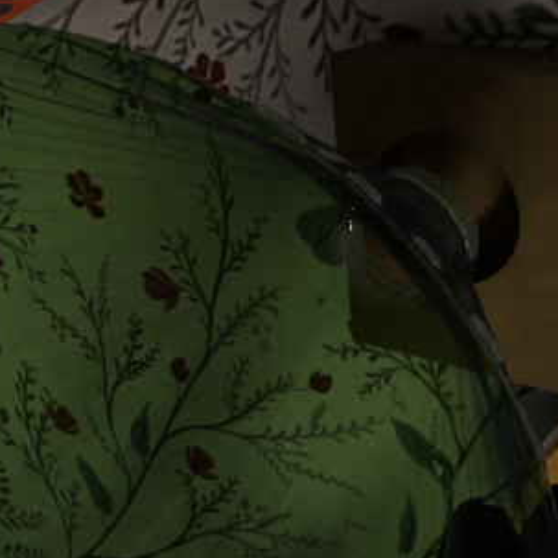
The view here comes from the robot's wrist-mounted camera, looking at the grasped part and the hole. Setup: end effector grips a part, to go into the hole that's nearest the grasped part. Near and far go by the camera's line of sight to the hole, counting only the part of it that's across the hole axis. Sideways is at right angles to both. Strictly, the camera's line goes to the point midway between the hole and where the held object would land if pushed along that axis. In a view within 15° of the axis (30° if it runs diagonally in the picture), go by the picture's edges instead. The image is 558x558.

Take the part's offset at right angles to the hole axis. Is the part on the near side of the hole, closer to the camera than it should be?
No
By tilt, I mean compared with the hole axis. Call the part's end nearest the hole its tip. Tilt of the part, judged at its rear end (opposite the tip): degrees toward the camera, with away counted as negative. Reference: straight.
6°
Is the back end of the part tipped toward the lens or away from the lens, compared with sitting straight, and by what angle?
Toward the lens, 6°
